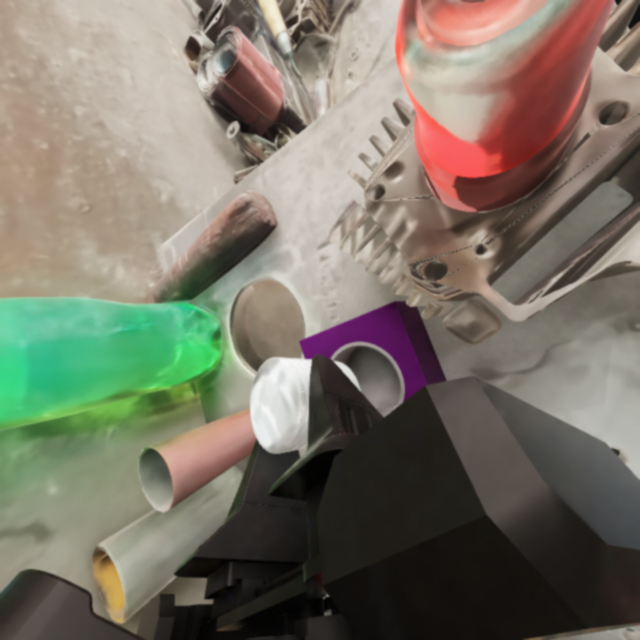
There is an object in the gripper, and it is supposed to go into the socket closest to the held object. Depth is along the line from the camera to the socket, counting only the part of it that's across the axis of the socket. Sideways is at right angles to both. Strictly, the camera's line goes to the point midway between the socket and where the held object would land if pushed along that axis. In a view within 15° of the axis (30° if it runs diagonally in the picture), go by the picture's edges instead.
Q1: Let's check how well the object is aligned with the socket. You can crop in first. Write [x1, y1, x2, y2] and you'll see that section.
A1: [230, 310, 420, 500]
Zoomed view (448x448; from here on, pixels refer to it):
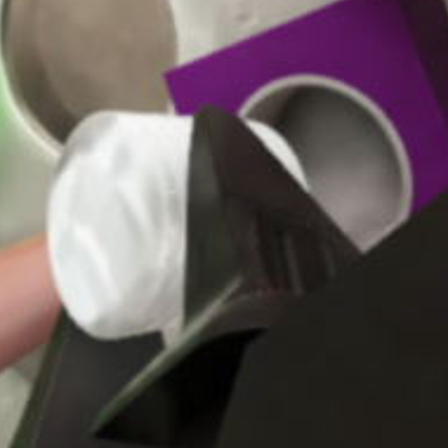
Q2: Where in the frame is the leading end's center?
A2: (243, 211)
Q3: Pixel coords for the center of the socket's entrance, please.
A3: (311, 174)
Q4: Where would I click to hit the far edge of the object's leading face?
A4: (190, 248)
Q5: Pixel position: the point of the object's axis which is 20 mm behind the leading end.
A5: (180, 215)
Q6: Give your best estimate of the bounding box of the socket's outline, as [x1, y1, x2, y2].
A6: [232, 84, 402, 265]
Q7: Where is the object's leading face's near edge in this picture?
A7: (304, 168)
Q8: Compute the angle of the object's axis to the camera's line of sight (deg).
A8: 45
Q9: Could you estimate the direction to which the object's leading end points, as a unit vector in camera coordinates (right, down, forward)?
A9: [0.74, 0.14, 0.66]
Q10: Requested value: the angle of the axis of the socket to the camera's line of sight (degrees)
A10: 28
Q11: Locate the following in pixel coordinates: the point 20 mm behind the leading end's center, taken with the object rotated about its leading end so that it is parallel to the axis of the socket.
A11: (199, 238)
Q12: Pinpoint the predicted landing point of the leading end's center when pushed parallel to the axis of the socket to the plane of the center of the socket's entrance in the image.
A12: (268, 196)
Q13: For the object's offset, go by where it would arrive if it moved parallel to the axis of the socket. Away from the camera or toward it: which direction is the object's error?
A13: Away from the camera.
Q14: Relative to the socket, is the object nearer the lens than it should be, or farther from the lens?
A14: Farther
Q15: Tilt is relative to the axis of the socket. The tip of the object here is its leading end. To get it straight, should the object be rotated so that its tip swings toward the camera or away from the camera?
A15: Away from the camera
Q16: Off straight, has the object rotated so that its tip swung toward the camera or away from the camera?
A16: Toward the camera
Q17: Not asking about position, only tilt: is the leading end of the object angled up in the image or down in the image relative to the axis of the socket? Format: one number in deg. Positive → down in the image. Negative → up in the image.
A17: +19
